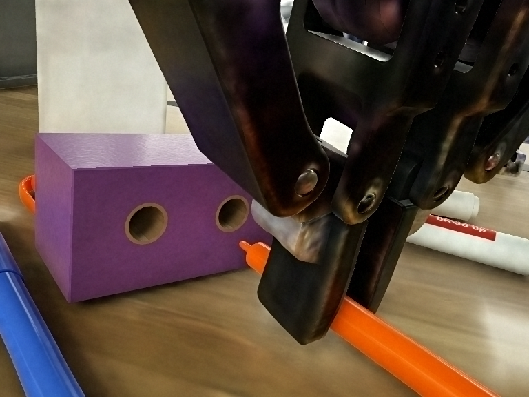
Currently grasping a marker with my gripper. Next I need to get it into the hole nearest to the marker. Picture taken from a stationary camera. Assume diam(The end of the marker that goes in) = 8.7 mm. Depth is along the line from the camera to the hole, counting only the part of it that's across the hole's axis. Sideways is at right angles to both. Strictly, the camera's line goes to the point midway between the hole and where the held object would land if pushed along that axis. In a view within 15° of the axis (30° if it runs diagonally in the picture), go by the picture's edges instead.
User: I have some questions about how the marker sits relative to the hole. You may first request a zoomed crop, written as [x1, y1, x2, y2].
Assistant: [170, 180, 300, 310]
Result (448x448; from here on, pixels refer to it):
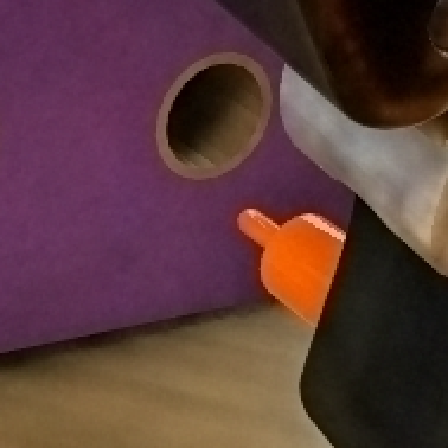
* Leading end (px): (243, 216)
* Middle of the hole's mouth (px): (215, 116)
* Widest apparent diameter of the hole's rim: 113 px
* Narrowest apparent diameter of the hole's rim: 85 px
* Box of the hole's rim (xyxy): [166, 63, 262, 169]
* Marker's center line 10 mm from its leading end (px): (303, 258)
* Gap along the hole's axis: 5.1 mm
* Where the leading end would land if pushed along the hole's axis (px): (214, 195)
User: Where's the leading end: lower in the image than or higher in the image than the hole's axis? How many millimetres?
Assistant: Lower, 6.4 mm
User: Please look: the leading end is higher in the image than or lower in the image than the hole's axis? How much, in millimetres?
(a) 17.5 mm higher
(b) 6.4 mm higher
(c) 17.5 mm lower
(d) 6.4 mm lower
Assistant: d
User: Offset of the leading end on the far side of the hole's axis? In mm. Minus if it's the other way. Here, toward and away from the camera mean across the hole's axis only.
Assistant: 6.0
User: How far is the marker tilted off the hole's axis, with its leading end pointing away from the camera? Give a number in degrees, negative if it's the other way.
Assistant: 1
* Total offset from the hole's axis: 8.8 mm
